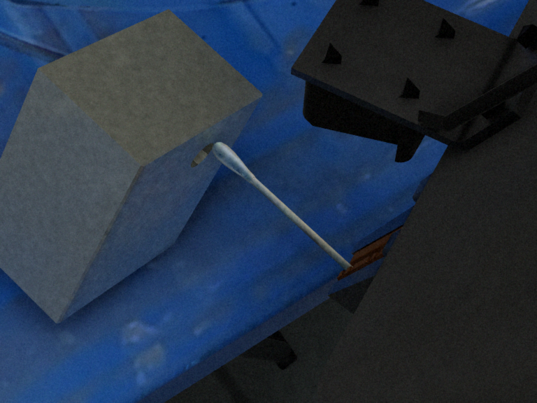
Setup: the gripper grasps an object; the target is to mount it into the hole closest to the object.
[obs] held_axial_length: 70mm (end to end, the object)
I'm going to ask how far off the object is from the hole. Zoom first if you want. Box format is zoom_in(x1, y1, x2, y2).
zoom_in(170, 60, 330, 220)
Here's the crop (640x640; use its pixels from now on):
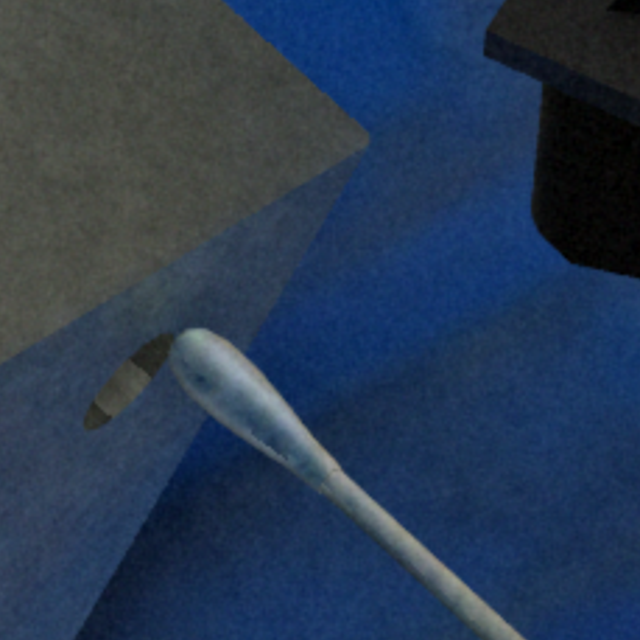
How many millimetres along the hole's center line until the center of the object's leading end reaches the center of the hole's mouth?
1 mm
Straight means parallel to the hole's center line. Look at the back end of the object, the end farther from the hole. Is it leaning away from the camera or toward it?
Toward it
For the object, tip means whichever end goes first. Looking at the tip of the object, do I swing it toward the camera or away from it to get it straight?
Toward
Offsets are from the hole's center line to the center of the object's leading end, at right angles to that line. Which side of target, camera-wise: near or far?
Near.
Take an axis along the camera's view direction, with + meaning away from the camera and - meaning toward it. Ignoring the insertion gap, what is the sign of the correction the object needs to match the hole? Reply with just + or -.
+
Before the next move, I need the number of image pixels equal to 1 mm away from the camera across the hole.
3.6
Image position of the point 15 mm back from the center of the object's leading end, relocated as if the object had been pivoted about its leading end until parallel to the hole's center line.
(336, 486)
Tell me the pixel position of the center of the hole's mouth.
(128, 381)
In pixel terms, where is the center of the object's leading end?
(178, 340)
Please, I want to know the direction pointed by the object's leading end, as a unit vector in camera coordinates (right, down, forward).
[-0.70, -0.64, 0.31]
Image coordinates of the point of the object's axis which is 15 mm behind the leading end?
(331, 480)
